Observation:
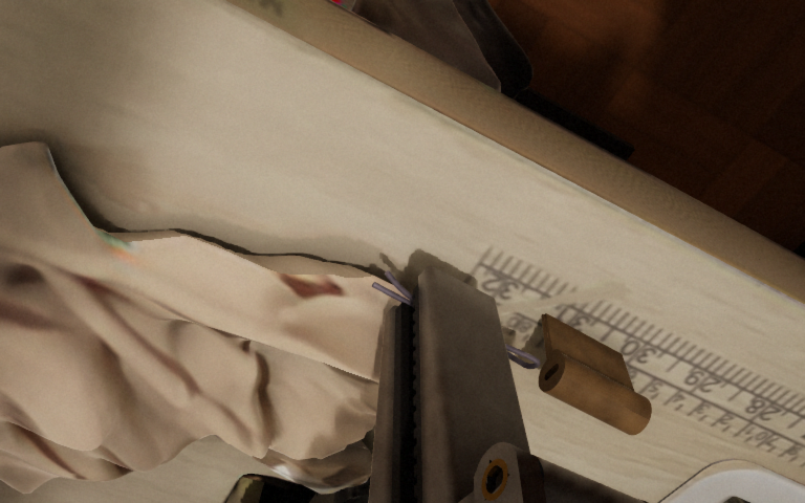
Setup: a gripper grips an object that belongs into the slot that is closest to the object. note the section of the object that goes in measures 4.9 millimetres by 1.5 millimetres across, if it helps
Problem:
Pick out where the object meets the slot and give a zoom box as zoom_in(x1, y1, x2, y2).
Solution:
zoom_in(490, 320, 600, 430)
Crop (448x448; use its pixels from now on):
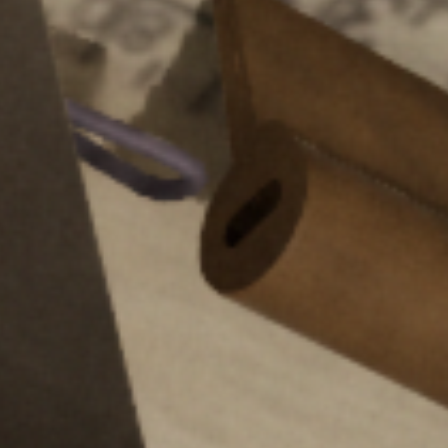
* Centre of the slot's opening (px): (252, 213)
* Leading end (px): (198, 190)
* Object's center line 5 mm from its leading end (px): (137, 158)
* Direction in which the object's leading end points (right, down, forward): [0.85, 0.46, 0.24]
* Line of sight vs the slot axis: 60°
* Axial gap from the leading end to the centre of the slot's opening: 5 mm
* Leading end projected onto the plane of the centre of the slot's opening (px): (263, 223)
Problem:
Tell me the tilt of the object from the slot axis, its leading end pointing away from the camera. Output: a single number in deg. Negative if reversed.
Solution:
-1
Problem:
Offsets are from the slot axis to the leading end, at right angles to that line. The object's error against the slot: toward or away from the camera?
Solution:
Toward
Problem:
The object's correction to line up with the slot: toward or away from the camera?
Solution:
Away
